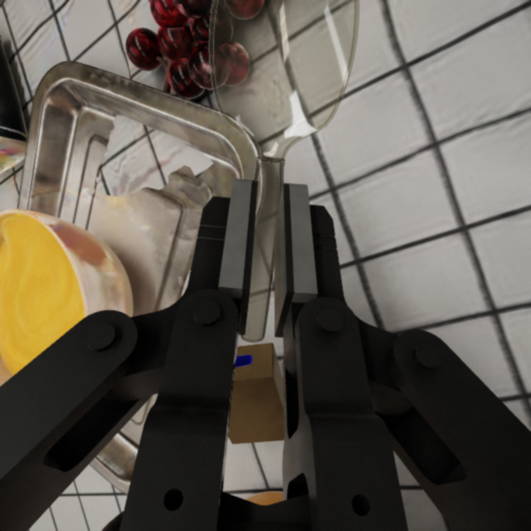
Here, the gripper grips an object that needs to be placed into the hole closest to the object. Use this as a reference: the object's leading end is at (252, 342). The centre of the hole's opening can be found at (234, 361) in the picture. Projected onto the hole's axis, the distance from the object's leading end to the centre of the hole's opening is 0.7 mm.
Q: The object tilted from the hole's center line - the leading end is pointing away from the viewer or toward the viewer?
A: away
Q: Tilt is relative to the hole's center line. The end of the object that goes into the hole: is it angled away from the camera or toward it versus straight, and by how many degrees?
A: Away from the camera, 8°
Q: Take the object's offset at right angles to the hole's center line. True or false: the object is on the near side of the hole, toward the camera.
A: False
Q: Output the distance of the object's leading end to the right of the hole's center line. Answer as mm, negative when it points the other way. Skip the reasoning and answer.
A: 9.6
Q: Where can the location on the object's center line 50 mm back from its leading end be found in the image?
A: (260, 256)
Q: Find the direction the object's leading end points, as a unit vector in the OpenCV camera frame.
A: [-0.08, 0.72, 0.69]
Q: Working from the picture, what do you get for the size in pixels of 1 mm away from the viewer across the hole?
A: 2.0
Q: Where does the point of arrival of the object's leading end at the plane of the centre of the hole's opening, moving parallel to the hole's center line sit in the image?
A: (252, 343)
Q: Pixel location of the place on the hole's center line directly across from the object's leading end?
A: (234, 360)
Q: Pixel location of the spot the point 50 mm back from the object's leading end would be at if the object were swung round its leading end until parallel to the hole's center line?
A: (222, 253)
